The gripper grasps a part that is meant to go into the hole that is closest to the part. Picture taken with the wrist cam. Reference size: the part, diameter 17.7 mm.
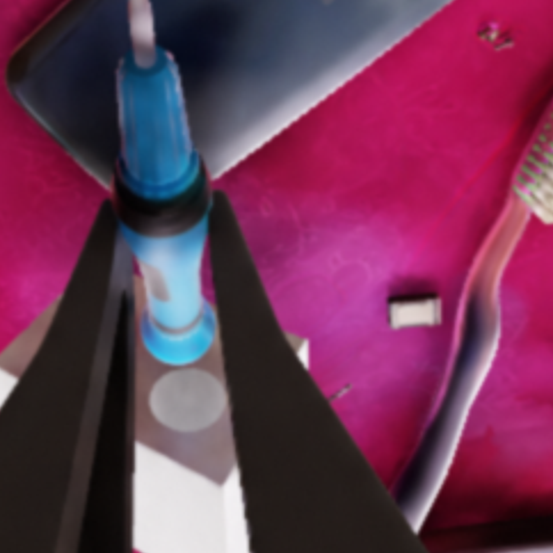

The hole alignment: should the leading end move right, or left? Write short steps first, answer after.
Leading end at (177, 326), hole at (187, 398)
Gap along the axis ≈ 20.6 mm
Pushed straight in, it lands at (183, 391)
Its miss has a component of 3.8 px left
Scale that way ≈ 4.11 px/mm
Offset = 3.8 / 4.11 = 0.9 mm
Final answer: right
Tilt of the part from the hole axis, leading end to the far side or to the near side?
far side
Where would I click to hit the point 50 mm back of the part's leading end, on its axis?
(166, 226)
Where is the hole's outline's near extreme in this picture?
(190, 431)
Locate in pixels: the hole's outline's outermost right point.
(225, 395)
